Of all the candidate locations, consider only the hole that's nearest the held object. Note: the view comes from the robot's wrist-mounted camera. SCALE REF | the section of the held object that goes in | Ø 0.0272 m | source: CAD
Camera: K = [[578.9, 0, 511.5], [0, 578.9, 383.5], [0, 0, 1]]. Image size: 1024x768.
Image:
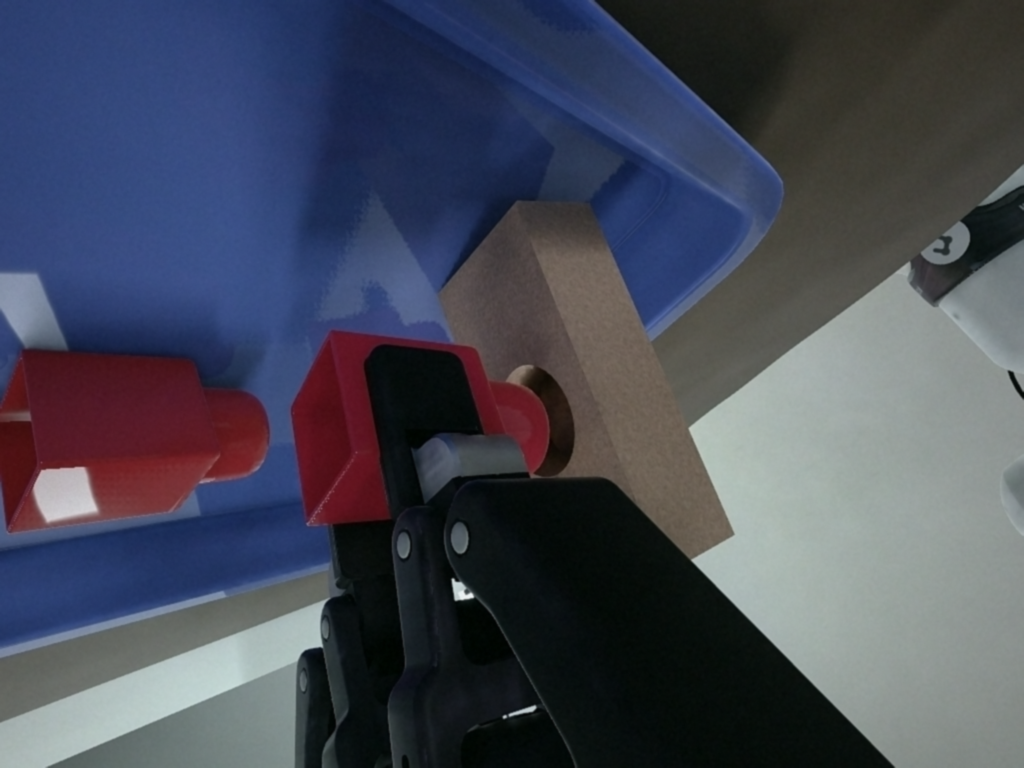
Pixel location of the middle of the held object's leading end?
[525, 432]

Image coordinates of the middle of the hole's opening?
[534, 421]

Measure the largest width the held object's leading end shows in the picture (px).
86 px

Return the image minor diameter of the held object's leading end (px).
53 px

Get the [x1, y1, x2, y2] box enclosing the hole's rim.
[500, 365, 574, 477]

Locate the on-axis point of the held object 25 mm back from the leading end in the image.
[446, 431]

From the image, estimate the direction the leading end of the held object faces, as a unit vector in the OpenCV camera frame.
[0.80, 0.06, 0.60]

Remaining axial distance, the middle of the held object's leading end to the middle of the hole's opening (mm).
4.1 mm

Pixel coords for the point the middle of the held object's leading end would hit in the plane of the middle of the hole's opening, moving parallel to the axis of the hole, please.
[536, 429]

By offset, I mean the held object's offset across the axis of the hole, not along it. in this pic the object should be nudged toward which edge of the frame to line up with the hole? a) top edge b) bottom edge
a

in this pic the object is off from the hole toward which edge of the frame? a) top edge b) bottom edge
b

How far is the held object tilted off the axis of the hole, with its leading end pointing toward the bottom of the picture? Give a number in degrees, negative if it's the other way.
13
